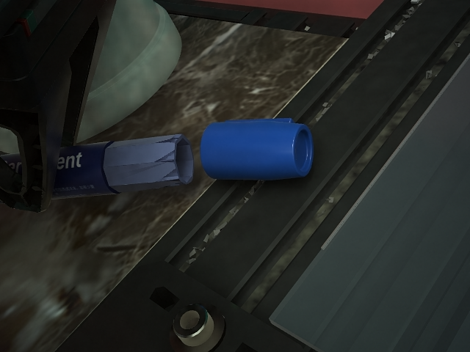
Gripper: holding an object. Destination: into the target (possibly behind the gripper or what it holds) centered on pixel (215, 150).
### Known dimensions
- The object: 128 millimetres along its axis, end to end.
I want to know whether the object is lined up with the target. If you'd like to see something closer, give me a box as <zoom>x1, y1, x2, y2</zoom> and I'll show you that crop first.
<zoom>20, 40, 280, 300</zoom>
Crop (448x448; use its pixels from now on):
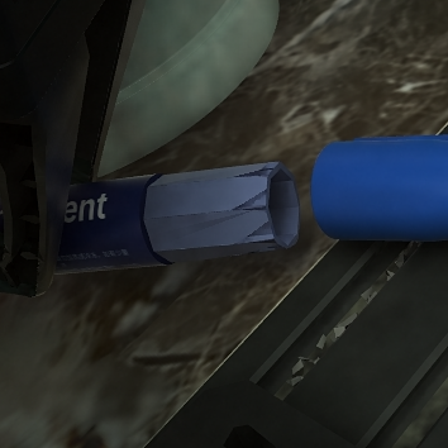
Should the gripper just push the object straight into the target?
Not yet. Tilt the object's tail end 6° up in the image and 12° away from the camera, pivoting on its leading end. Move the object 3.3 mm up in the image and 11.3 mm away from the camera. Then slide it straight in.
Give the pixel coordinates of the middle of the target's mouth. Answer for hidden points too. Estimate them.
(336, 190)
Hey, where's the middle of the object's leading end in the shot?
(284, 206)
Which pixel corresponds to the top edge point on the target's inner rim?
(336, 145)
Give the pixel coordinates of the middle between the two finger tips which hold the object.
(40, 248)
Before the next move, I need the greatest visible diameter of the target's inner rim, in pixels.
89 px
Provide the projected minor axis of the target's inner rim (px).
47 px
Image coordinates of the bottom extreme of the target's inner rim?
(336, 236)
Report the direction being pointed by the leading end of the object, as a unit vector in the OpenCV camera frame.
[0.95, -0.09, -0.31]
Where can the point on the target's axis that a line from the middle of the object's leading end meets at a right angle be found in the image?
(314, 190)
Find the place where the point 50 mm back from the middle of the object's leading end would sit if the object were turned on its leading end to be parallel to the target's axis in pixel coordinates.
(107, 204)
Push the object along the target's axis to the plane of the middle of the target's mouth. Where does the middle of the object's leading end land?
(307, 206)
